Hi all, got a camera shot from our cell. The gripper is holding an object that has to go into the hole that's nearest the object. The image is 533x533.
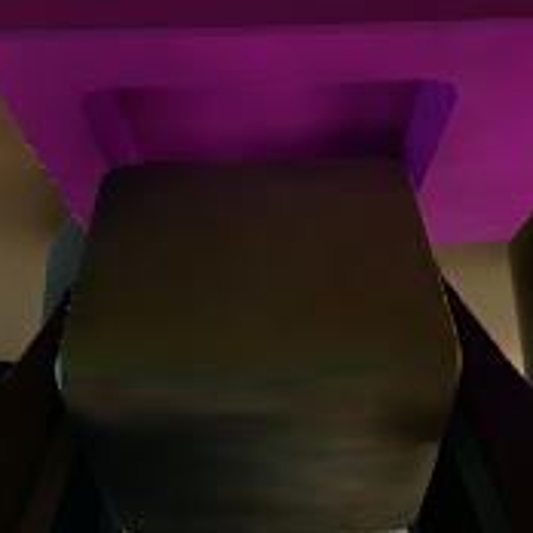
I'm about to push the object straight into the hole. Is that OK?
Not yet. Tilt the object's tail end 27 degrees away from the camera, pivoting on its leading end. Shift the object 2 mm right and 9 mm towards the camera. Then guide it straight in.

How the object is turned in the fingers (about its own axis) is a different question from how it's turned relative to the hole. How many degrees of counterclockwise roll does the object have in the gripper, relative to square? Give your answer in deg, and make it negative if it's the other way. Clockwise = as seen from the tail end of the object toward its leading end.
1

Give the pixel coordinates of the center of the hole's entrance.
[270, 169]

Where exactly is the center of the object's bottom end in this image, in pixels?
[258, 262]

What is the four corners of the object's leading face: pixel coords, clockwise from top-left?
[104, 157], [403, 149], [381, 338], [141, 344]

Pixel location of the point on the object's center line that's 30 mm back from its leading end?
[262, 442]

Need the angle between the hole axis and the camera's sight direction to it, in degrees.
65 degrees

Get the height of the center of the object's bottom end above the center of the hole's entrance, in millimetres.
10 mm

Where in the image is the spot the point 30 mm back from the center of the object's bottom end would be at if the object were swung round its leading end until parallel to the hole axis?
[262, 472]

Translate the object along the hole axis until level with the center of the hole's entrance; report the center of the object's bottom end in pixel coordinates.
[256, 194]
